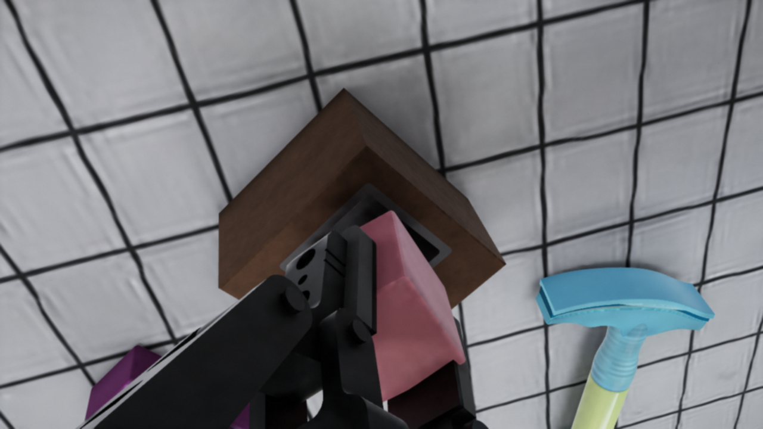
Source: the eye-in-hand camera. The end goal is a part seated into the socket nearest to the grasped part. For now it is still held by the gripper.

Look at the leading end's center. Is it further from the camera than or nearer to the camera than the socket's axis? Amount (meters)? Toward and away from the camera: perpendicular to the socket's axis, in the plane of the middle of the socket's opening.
Nearer, 0.0023 m

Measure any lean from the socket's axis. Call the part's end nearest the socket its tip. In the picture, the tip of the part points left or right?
right

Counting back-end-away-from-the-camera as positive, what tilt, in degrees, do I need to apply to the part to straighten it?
6 degrees

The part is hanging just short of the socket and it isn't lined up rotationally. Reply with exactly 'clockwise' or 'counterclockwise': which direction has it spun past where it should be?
clockwise

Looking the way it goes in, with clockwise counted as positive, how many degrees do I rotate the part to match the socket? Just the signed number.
-14

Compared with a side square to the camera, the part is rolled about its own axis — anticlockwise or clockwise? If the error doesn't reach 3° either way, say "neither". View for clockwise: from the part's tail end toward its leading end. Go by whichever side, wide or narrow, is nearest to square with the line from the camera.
Anticlockwise

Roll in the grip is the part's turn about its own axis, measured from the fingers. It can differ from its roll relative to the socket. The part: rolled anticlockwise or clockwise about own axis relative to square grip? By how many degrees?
Clockwise, 10°

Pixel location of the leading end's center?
(372, 274)

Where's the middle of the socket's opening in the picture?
(367, 258)

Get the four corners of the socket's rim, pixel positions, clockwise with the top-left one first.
(291, 265), (368, 193), (441, 251), (367, 315)

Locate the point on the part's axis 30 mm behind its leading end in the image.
(381, 342)

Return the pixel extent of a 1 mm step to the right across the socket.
3.2

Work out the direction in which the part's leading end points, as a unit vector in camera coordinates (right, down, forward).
[-0.09, -0.49, 0.87]

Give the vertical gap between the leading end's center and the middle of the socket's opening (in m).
0.0107 m

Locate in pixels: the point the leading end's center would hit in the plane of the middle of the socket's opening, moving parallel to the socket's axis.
(366, 252)
